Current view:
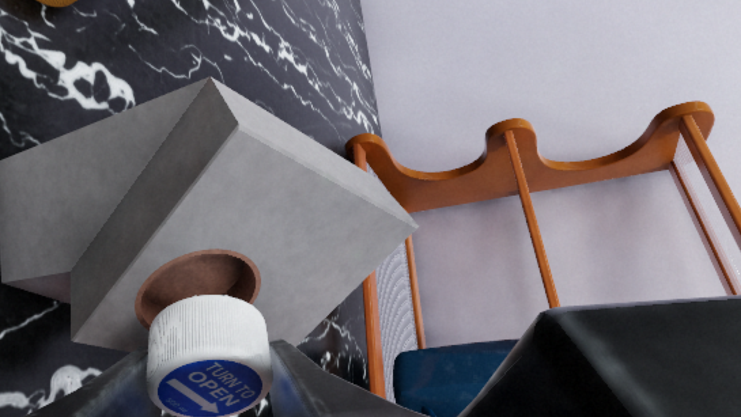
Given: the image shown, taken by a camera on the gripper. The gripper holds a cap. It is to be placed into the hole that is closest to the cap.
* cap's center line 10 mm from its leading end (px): (209, 367)
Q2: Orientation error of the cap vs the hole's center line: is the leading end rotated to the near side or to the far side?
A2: far side
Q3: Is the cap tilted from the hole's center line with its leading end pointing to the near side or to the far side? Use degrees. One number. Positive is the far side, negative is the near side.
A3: 2
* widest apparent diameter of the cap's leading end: 116 px
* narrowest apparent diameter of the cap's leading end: 72 px
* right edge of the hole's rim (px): (255, 278)
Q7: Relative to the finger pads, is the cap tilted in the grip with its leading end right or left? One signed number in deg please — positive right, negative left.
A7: -1
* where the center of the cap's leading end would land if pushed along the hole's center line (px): (202, 311)
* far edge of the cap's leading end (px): (217, 365)
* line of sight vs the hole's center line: 52°
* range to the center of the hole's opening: 12.8 cm
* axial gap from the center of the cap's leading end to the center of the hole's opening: 6.9 mm
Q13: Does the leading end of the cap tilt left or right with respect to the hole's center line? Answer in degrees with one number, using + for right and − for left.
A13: 12
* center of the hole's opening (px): (200, 296)
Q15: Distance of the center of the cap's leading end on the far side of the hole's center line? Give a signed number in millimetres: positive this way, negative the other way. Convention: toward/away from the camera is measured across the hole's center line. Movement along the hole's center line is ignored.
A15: 6.2
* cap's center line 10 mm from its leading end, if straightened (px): (217, 366)
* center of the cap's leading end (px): (208, 332)
